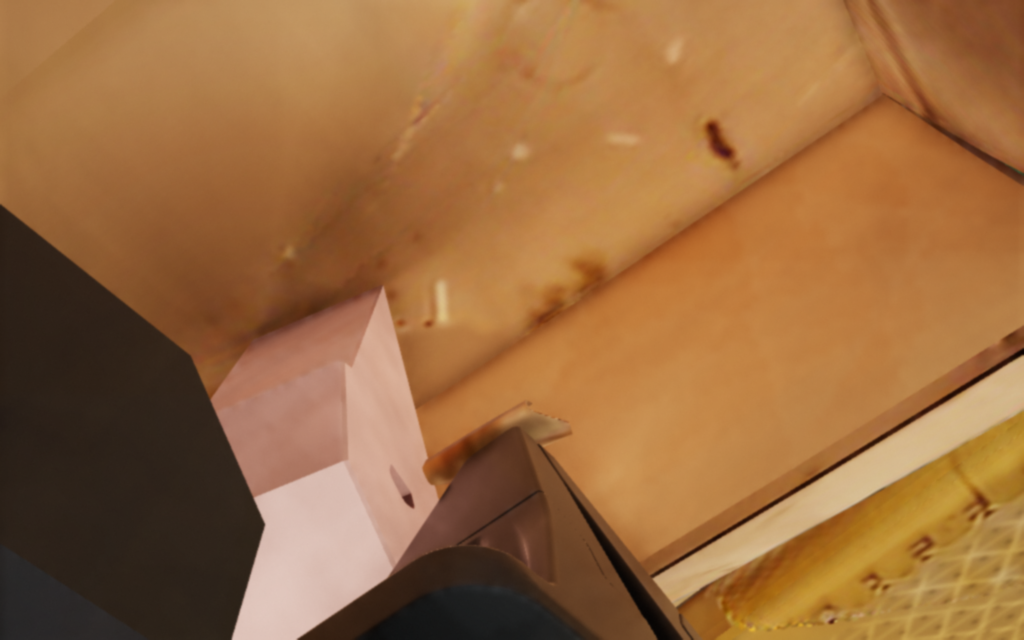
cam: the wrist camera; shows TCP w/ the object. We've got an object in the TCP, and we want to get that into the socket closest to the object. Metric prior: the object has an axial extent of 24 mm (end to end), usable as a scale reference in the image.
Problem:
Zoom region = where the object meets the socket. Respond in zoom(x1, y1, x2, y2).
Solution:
zoom(340, 340, 620, 620)
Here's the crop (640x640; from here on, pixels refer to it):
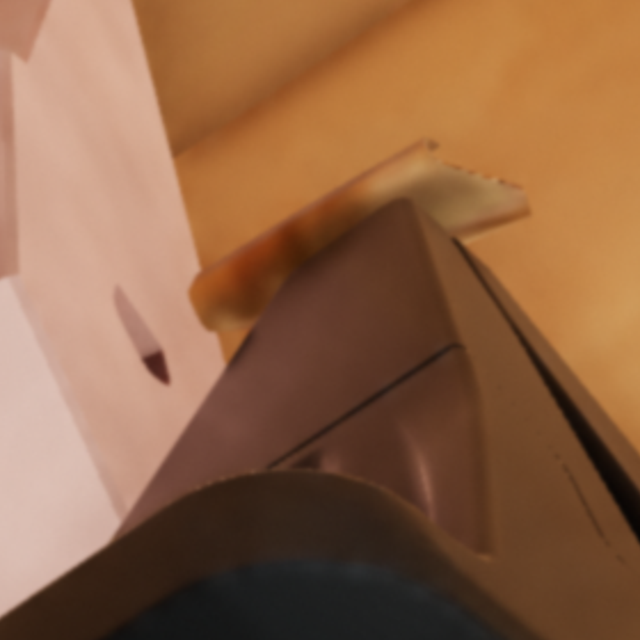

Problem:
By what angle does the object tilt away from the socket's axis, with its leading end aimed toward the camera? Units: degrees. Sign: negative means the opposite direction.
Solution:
-6

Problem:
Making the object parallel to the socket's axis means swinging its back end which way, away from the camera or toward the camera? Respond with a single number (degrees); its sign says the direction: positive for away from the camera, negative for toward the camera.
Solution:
6

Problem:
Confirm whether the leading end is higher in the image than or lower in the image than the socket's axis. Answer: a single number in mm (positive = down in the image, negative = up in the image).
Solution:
-1
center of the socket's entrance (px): x=142, y=340
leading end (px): x=197, y=305
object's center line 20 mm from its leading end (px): x=463, y=194
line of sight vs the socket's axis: 75°
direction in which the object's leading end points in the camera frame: [-0.90, 0.40, 0.20]
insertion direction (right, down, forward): [-0.92, 0.38, 0.10]
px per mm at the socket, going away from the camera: 3.9
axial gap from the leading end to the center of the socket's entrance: 4 mm
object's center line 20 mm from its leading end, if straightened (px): x=469, y=195
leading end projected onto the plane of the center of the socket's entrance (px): x=137, y=329
